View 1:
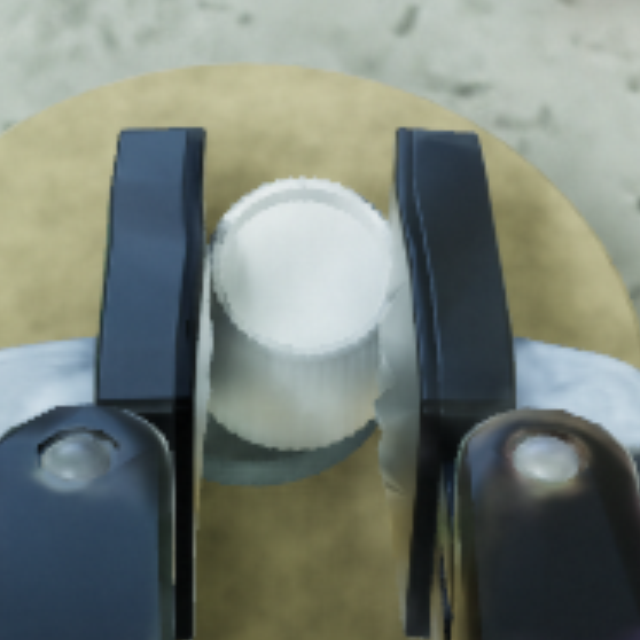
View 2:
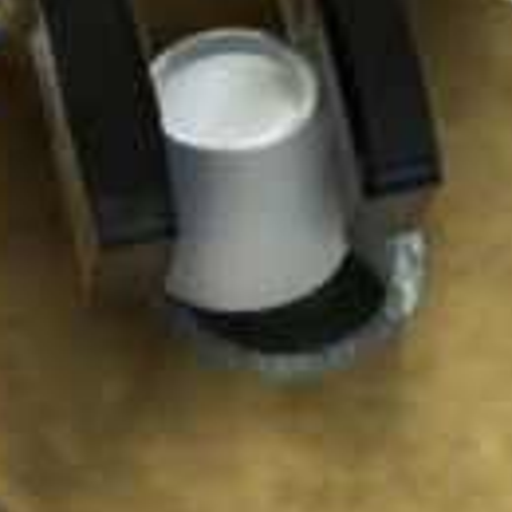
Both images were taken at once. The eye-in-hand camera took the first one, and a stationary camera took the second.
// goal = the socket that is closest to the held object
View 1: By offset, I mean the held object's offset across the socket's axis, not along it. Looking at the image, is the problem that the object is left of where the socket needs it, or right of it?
It's right of it.
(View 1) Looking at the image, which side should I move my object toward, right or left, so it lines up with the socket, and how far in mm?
Left, 3 mm
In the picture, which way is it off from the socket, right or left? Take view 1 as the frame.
right
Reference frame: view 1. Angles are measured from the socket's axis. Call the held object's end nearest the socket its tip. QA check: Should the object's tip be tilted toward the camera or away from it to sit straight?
The tip should be tilted 13.7° toward the camera.
